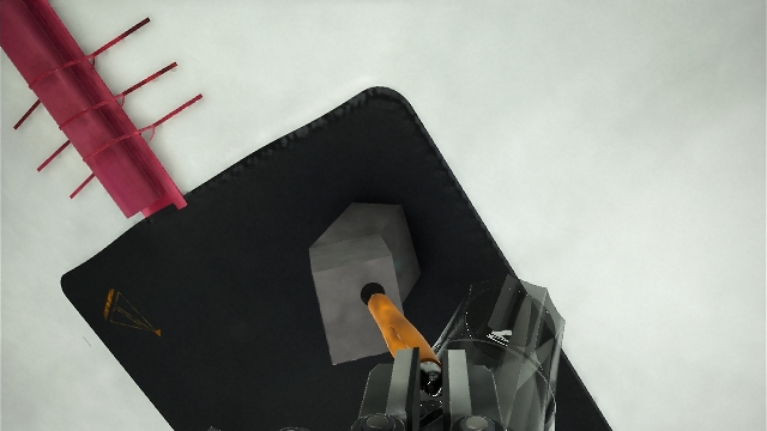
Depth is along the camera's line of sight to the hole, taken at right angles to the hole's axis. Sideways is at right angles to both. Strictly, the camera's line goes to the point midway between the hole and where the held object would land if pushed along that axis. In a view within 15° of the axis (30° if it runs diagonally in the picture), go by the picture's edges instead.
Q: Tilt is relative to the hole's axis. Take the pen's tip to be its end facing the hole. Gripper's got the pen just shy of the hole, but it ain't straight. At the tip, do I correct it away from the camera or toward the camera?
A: Toward

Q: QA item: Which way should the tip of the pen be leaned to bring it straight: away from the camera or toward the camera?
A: The tip should be leaned 6.3° toward the camera.

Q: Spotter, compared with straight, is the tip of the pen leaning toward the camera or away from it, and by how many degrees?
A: Away from the camera, 6.3°

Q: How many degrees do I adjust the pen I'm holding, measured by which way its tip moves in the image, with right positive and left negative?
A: 2.6°

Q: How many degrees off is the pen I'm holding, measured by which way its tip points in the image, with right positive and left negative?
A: -2.6°
